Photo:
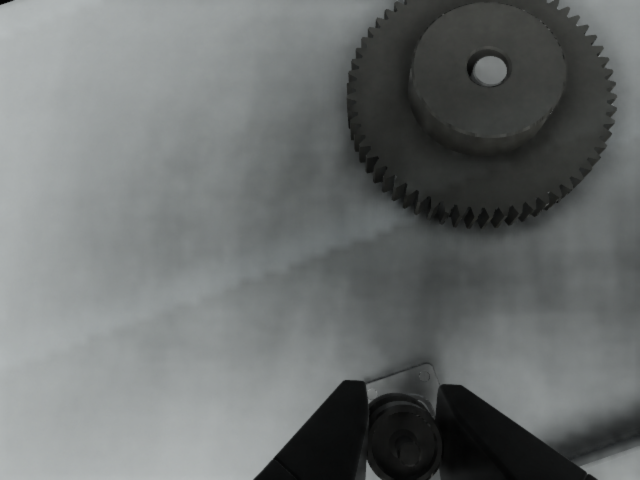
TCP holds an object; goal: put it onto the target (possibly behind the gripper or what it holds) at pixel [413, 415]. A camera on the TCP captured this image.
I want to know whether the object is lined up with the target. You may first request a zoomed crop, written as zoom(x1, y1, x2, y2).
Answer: zoom(340, 350, 470, 480)
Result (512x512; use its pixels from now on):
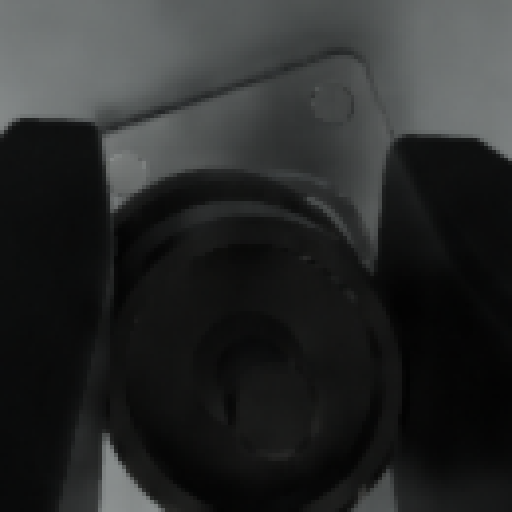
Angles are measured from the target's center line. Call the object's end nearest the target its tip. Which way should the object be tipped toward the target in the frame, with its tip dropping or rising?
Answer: dropping
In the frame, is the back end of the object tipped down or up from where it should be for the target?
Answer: down
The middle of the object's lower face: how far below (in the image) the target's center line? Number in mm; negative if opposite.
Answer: 3
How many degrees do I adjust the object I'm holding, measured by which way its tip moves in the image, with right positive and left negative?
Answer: 3°
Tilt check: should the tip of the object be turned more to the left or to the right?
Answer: right
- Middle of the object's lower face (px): [218, 320]
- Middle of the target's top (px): [290, 257]
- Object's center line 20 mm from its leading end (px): [268, 401]
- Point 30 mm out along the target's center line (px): [357, 288]
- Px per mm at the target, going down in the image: 21.0
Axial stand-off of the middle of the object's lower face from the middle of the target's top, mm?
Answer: Unclear when looking along the axis: roughly 0 to 4 mm. A look from the side would settle it.
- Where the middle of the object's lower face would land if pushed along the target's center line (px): [217, 319]
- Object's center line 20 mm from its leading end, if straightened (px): [245, 352]
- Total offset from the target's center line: 5 mm
